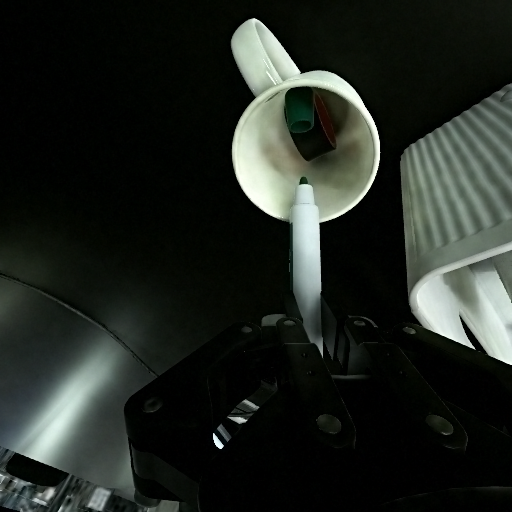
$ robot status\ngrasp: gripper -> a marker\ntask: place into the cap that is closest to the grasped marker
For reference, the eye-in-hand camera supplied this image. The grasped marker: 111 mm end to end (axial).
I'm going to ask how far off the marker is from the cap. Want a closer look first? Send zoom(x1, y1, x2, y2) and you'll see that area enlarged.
zoom(210, 90, 370, 250)
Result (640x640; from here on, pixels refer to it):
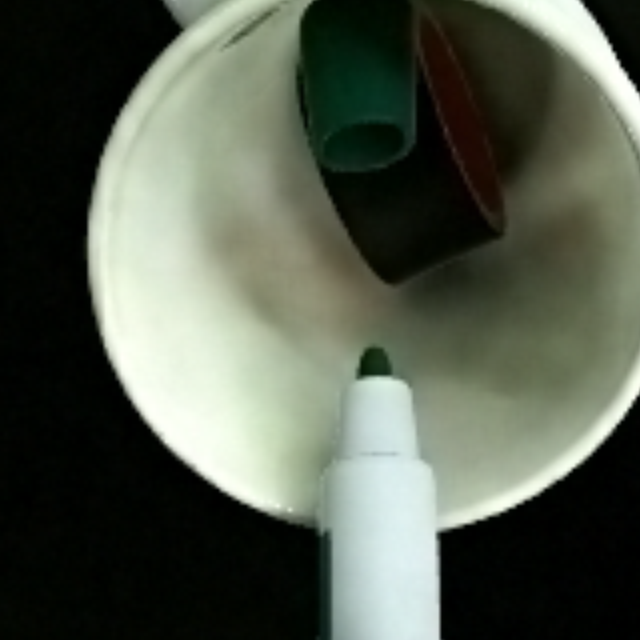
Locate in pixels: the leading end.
(374, 350)
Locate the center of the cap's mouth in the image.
(363, 146)
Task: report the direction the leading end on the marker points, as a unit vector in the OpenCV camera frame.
[0.02, -0.98, 0.22]
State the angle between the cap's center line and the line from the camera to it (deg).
59
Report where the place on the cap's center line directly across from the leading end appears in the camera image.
(370, 352)
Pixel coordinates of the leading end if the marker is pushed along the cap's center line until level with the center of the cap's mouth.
(367, 143)
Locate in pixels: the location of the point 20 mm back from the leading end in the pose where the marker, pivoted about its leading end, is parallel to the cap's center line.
(377, 472)
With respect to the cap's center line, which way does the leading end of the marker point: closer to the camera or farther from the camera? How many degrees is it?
5 degrees farther
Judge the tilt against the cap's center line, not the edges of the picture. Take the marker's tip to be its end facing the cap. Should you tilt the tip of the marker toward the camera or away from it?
toward
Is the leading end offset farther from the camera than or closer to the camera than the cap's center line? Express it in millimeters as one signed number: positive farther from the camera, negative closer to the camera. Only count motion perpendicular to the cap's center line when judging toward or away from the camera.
-0.8
